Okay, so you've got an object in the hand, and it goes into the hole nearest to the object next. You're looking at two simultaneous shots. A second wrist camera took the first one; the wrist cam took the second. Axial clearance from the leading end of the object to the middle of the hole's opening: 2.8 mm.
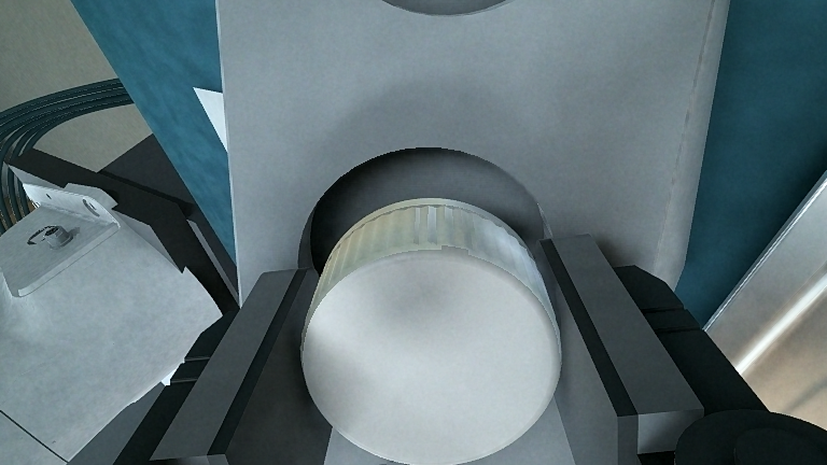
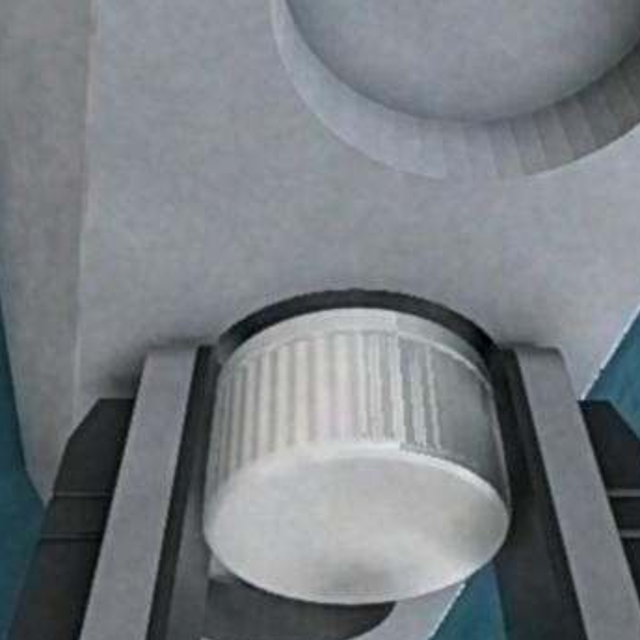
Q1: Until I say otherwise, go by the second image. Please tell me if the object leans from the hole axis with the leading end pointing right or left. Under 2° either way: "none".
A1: none
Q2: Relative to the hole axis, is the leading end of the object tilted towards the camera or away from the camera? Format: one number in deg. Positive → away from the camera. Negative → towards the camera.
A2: -0.2
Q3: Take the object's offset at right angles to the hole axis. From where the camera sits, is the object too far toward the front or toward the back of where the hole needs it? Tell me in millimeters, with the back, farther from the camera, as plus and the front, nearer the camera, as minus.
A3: -3.3 mm
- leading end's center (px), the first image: [430, 302]
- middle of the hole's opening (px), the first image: [426, 274]
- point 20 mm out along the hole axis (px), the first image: [426, 349]
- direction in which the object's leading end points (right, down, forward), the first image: [0.03, -0.37, 0.93]
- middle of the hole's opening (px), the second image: [353, 395]
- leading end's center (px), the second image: [353, 399]
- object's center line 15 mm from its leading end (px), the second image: [357, 524]
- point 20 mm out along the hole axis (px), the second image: [356, 562]
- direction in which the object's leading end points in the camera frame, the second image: [-0.02, -0.59, 0.81]
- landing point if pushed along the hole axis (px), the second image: [353, 379]
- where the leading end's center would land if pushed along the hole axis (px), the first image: [430, 293]
